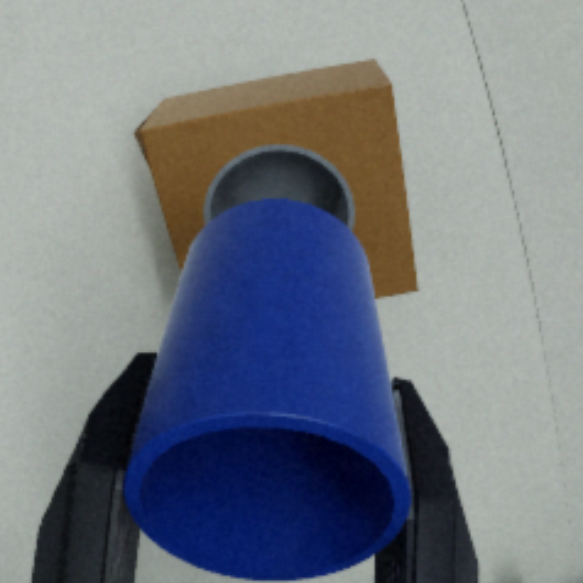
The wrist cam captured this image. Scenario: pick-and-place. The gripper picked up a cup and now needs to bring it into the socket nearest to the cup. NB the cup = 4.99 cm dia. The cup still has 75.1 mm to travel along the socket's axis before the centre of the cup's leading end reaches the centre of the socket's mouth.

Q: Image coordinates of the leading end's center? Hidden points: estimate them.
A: [276, 283]

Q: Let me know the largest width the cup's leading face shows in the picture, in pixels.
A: 186 px

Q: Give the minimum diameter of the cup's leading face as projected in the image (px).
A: 157 px

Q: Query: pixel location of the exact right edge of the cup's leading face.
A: [370, 286]

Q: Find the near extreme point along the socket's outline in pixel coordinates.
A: [281, 150]

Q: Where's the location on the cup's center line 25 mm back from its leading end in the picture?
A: [273, 341]

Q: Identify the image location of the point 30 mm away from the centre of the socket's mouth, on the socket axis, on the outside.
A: [278, 253]

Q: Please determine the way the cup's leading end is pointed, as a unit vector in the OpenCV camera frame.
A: [-0.06, -0.45, 0.89]

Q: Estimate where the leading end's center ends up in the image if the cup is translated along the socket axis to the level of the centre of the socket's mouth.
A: [280, 180]

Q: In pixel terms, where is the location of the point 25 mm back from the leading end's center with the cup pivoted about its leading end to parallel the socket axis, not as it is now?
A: [275, 338]

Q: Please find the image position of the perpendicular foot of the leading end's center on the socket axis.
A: [276, 329]

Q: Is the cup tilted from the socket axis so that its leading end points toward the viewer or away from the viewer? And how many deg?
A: Toward, 2.0 deg

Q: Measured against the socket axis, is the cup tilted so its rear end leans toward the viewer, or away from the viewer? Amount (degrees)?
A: Away, 2.0 deg

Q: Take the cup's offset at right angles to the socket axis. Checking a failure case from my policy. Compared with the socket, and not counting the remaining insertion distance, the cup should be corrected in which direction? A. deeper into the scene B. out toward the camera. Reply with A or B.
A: A

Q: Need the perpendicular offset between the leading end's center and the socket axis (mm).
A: 15.1 mm
